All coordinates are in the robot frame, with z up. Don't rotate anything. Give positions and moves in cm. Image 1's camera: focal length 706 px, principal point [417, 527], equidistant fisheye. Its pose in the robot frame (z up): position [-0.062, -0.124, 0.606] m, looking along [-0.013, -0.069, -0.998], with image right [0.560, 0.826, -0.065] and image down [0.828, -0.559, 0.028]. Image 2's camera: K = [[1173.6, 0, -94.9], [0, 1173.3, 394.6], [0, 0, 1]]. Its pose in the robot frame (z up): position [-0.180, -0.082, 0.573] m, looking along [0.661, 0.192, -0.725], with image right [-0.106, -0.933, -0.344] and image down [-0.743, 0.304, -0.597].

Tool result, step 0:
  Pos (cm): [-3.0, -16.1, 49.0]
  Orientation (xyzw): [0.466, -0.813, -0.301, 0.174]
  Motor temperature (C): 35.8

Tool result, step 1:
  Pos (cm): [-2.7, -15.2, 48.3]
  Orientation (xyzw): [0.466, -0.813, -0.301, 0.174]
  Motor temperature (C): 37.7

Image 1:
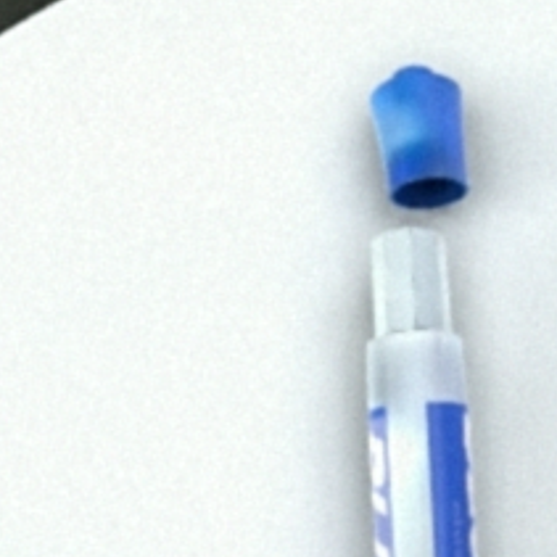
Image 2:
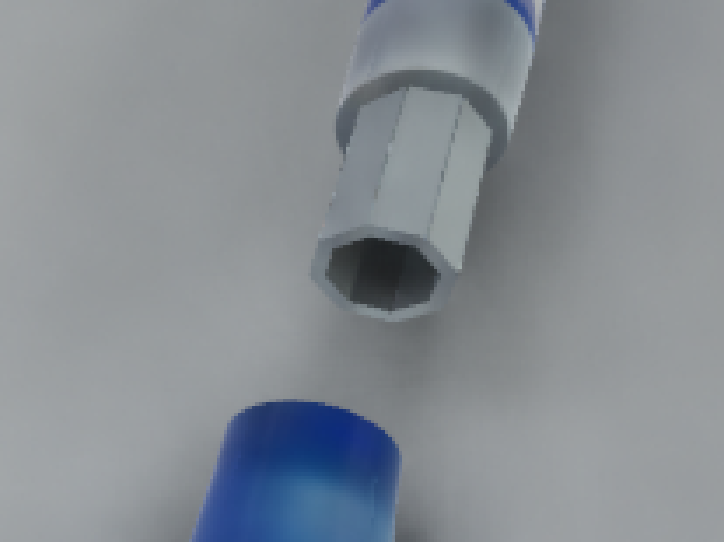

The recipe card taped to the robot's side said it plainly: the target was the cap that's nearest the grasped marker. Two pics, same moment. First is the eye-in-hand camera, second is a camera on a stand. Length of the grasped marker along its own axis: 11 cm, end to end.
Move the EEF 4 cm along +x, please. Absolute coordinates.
[1.3, -15.2, 48.3]

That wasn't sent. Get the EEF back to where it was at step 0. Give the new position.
[-3.0, -16.1, 49.0]

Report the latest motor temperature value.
37.7 C

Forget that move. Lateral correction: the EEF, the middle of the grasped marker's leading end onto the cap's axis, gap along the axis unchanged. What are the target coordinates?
[-2.5, -14.8, 47.3]
